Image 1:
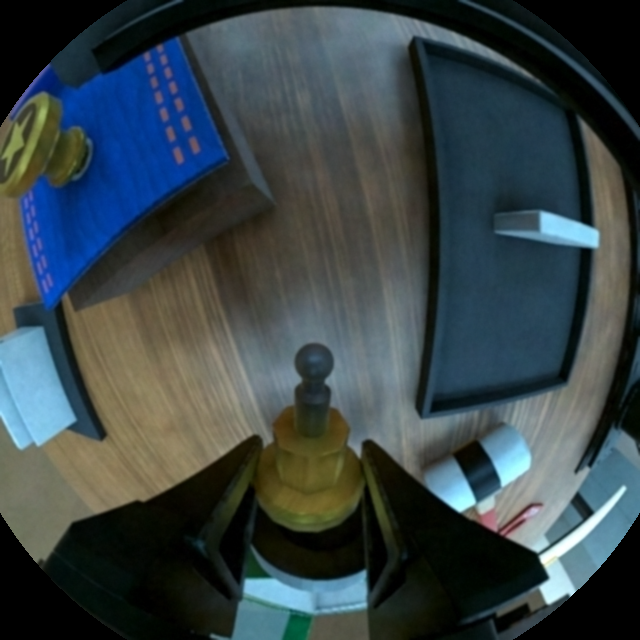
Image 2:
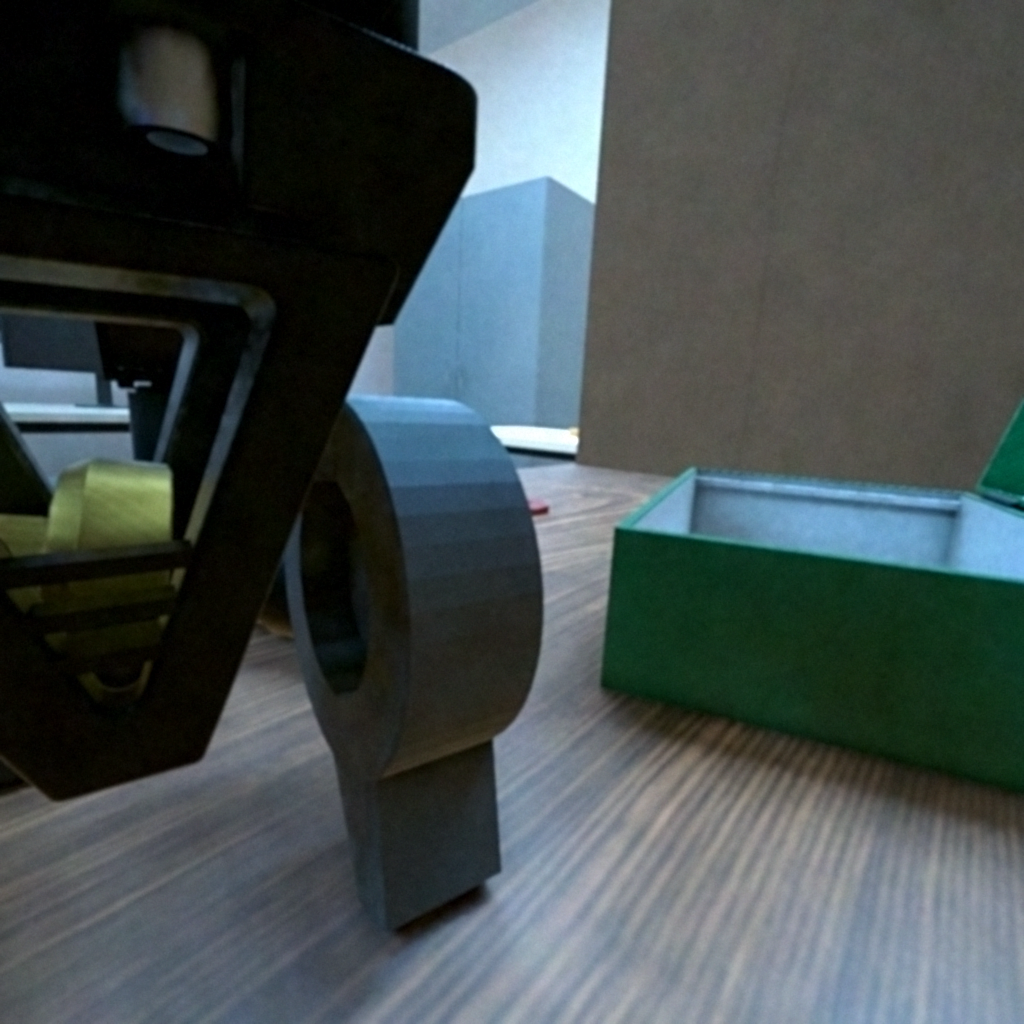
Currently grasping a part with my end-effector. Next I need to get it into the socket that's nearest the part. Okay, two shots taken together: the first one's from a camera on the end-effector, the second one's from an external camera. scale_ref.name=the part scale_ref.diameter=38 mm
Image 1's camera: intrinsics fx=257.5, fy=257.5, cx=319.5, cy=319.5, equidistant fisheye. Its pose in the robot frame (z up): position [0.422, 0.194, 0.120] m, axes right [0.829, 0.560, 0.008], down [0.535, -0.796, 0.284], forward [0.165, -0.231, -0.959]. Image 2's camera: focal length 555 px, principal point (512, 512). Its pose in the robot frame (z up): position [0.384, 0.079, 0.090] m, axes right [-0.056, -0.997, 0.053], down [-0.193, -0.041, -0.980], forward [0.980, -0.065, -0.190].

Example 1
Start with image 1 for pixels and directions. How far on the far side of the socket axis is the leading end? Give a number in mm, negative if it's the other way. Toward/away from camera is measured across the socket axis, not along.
-4
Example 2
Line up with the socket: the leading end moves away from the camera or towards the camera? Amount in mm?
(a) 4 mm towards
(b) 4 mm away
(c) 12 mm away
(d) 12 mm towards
b
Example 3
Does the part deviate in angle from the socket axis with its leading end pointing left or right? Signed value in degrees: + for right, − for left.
-1
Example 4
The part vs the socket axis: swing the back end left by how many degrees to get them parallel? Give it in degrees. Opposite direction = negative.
1
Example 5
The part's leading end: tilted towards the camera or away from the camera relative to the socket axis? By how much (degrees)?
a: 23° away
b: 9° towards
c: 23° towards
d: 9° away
d
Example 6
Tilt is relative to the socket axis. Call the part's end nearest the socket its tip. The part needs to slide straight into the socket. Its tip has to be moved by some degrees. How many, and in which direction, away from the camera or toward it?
9 degrees, toward the camera.
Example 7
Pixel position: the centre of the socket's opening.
(321, 511)
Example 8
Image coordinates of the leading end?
(308, 484)
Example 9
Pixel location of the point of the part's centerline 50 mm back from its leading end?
(313, 381)
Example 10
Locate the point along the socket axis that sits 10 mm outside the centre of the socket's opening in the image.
(322, 500)
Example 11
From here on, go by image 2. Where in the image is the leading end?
(155, 596)
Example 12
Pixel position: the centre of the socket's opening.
(328, 584)
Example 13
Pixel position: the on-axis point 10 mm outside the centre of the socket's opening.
(270, 592)
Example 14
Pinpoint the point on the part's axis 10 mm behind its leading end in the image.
(68, 597)
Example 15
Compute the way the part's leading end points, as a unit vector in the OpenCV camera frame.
[0.81, 0.08, 0.58]
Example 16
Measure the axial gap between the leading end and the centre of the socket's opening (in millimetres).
27 mm
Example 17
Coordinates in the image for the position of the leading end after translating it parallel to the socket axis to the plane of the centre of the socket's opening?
(338, 573)
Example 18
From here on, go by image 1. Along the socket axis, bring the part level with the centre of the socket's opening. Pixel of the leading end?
(307, 518)
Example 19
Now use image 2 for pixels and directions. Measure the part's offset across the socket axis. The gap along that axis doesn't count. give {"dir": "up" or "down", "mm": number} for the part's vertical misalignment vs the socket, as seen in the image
{"dir": "up", "mm": 2}
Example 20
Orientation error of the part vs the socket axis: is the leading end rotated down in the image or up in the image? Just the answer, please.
Down
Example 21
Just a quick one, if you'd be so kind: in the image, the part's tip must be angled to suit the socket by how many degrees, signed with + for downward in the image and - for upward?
-8°
